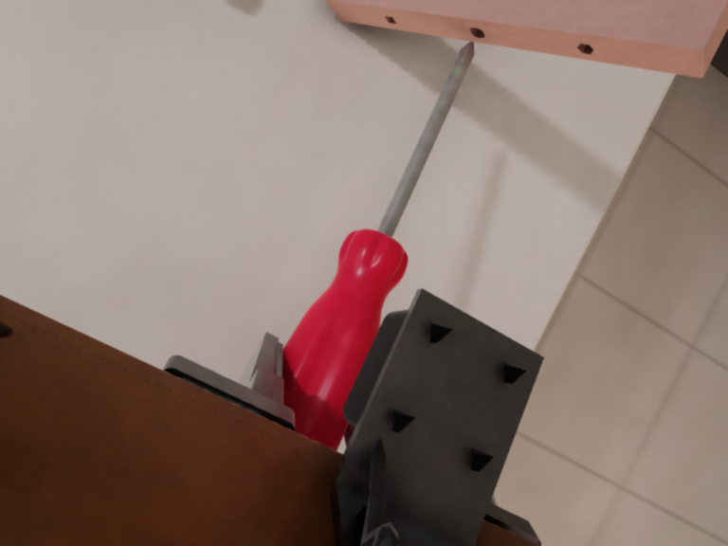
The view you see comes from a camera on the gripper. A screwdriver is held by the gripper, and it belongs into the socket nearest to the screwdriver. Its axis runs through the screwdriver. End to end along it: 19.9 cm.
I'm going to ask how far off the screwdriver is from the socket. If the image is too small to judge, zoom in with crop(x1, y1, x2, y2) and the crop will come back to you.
crop(410, 10, 510, 110)
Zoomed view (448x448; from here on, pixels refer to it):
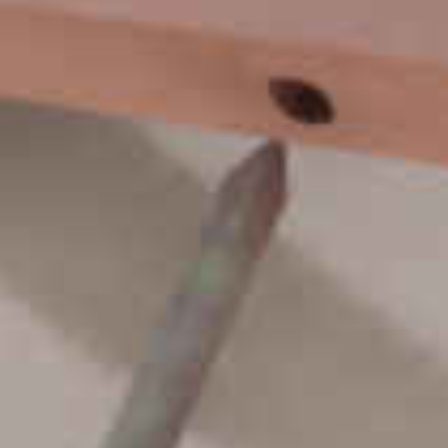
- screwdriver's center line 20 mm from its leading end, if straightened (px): (172, 341)
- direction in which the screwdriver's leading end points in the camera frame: [0.40, -0.87, 0.30]
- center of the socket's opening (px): (301, 101)
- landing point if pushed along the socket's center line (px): (294, 111)

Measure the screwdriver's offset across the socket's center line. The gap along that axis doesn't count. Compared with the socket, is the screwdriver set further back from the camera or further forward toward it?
Further back

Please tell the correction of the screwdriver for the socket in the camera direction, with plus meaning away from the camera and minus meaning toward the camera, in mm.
-2 mm
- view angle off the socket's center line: 62.1 deg

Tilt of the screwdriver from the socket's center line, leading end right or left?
left

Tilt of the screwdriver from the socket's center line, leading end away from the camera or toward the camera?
away
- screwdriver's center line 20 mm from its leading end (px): (197, 318)
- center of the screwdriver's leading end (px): (277, 143)
